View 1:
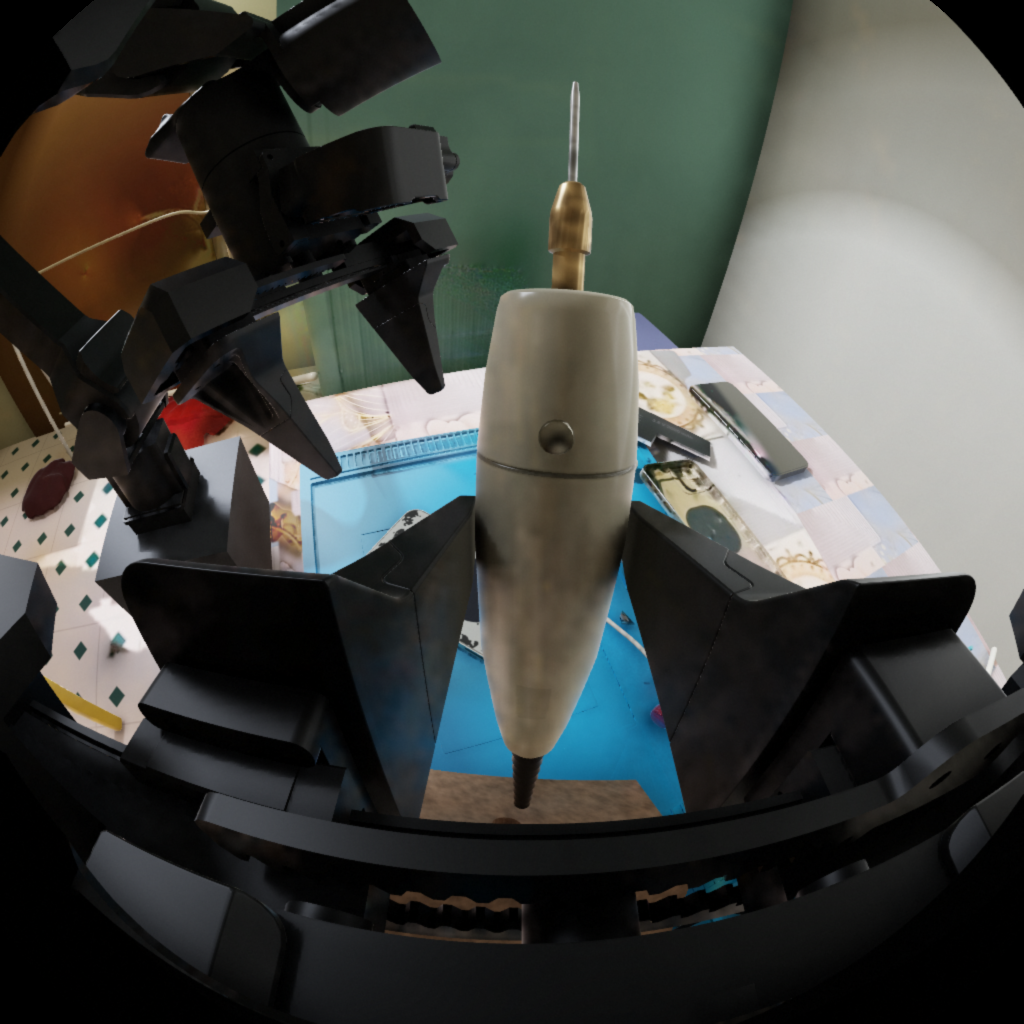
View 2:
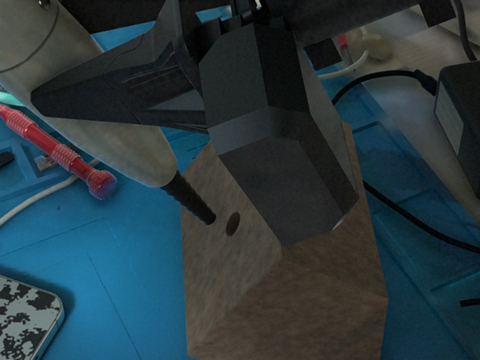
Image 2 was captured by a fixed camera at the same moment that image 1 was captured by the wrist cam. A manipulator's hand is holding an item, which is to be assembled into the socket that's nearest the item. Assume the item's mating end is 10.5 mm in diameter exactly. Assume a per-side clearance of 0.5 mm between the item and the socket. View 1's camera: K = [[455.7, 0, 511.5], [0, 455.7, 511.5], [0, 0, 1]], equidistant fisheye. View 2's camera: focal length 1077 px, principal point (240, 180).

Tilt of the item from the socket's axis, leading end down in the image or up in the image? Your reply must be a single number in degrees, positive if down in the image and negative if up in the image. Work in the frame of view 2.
16.2
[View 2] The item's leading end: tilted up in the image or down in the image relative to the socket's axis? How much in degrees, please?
Down, 16.2 degrees
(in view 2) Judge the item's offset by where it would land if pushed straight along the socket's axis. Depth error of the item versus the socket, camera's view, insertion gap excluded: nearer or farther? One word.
farther
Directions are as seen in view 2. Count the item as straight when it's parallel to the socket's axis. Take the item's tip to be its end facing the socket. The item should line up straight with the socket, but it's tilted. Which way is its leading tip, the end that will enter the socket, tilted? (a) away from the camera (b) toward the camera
a
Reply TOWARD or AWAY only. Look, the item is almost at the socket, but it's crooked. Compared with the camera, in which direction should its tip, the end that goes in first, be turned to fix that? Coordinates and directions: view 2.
TOWARD
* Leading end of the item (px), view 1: (521, 802)
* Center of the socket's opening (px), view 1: (506, 825)
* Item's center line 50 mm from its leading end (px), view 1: (531, 719)
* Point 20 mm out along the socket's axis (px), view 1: (513, 781)
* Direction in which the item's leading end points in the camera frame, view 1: [-0.05, 0.93, 0.37]
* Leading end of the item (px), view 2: (210, 218)
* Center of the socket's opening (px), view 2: (232, 224)
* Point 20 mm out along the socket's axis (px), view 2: (193, 208)
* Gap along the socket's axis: 7.1 mm
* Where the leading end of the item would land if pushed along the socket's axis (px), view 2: (223, 224)
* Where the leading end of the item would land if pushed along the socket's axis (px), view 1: (519, 816)
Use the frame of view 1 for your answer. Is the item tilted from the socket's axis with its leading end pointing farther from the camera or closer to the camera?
Farther
